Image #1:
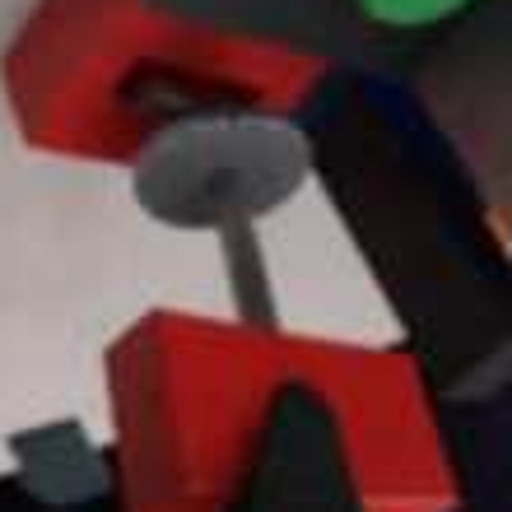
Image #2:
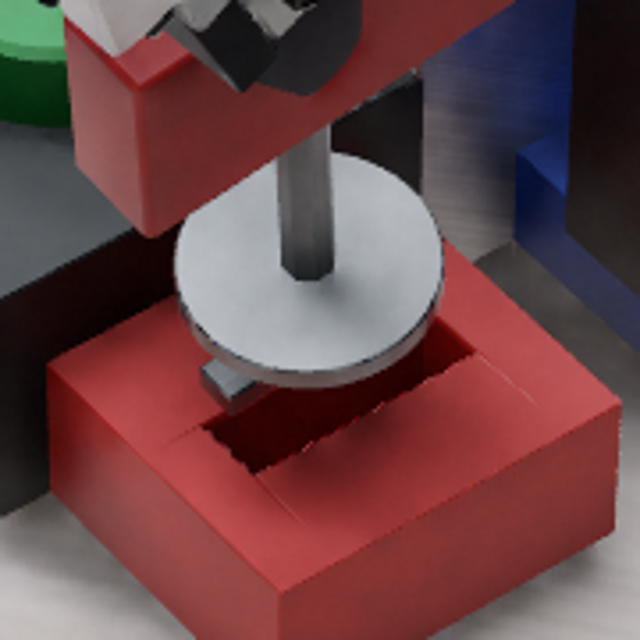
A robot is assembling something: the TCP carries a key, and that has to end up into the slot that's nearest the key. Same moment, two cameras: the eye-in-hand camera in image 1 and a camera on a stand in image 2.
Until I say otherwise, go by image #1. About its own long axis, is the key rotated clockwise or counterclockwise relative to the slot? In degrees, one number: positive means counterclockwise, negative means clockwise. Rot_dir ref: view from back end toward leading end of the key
1
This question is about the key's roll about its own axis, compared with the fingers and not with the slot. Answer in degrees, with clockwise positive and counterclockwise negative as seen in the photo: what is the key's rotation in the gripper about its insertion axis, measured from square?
+6°
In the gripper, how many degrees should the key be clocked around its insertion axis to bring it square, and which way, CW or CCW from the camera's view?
6° CCW
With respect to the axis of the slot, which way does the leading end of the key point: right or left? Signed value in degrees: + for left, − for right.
-10
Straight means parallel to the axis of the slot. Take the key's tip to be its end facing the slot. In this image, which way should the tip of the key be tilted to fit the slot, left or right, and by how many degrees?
Left, 10 degrees
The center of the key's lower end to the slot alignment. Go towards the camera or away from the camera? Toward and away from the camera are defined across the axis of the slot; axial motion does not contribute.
Away
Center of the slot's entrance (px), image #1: (192,93)
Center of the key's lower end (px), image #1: (204,101)
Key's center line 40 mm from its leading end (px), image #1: (259,326)
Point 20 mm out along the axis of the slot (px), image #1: (239,187)
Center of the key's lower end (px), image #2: (313,346)
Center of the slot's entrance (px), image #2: (340,388)
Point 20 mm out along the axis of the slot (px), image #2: (342,244)
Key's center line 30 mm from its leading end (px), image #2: (304,169)
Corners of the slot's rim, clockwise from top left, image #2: (206,425), (424,305), (473,351), (253,472)
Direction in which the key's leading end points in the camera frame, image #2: [0.07, 0.57, 0.82]
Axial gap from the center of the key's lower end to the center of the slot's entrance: 4.7 mm
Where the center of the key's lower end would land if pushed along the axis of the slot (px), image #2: (312,380)
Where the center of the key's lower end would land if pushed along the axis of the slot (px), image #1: (194,80)
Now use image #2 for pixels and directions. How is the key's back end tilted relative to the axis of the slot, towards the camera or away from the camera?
Towards
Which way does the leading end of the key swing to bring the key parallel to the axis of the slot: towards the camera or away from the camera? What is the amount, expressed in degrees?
Towards, 10 deg
